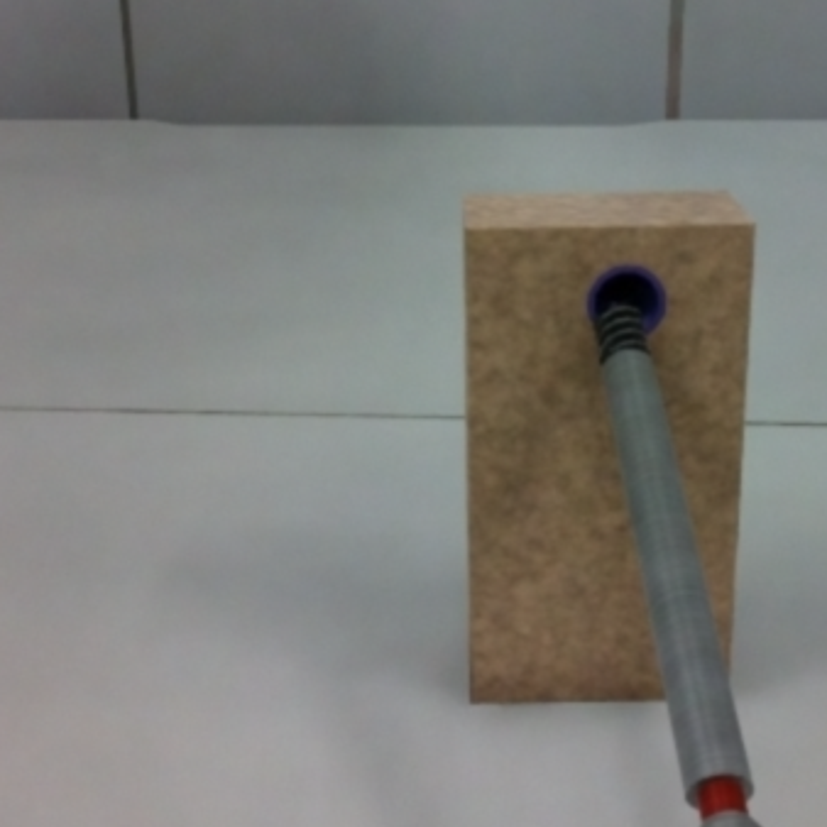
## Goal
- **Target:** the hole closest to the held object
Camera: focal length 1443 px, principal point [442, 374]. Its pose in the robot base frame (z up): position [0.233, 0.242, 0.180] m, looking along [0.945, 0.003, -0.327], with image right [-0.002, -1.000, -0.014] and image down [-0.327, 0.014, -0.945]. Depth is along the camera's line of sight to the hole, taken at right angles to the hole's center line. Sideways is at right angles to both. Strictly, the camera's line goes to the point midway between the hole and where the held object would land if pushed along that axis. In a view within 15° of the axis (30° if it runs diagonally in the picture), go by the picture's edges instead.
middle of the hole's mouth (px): [626, 303]
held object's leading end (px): [616, 314]
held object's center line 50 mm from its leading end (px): [654, 490]
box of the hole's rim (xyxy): [594, 272, 658, 334]
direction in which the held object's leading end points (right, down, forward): [-0.05, -0.66, 0.75]
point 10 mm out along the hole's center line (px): [632, 317]
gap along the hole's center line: 5 mm
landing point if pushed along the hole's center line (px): [613, 307]
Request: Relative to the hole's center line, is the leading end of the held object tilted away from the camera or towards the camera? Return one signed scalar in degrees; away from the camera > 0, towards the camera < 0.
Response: -22
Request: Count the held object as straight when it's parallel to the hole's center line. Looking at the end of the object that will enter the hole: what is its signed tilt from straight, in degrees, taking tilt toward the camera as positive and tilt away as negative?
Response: 22°
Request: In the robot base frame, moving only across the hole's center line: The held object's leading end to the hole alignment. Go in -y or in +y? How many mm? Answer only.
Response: -y, 3 mm
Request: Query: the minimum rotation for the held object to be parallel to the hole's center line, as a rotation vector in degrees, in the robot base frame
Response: [0, 23, -2]
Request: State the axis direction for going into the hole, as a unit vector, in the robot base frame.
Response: [1.00, 0.00, 0.00]
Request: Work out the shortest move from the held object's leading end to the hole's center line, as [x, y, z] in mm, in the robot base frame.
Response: [0.0, -2.8, 0.8]
